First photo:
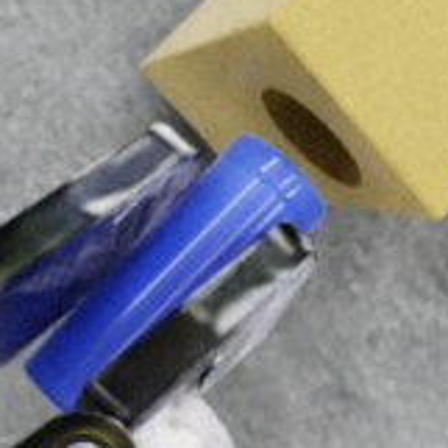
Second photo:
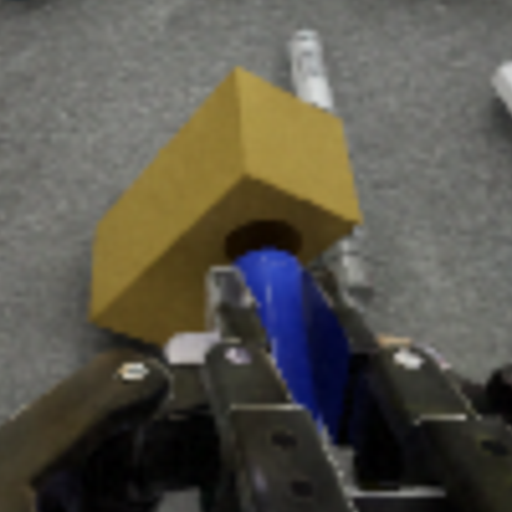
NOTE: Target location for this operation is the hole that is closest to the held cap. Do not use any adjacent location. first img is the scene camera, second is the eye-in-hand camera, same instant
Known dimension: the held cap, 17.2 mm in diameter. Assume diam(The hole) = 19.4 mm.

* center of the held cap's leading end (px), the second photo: (264, 269)
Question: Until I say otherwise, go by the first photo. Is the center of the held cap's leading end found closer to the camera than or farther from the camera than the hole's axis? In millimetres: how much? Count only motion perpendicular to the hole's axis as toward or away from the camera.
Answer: farther, 1.8 mm
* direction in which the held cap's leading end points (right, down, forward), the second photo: [0.01, -0.78, 0.63]
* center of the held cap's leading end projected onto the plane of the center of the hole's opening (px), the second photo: (262, 249)
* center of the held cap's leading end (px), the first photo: (283, 173)
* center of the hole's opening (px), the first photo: (311, 138)
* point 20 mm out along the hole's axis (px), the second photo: (269, 314)
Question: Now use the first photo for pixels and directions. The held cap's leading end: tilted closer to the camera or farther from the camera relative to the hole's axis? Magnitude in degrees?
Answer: farther, 1 deg
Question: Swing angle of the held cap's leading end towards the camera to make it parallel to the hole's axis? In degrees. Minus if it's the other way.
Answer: 1
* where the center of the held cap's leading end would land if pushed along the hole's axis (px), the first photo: (312, 144)
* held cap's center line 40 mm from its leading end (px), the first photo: (88, 377)
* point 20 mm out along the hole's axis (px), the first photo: (213, 238)
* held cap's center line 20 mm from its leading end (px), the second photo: (272, 340)
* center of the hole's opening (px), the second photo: (262, 245)
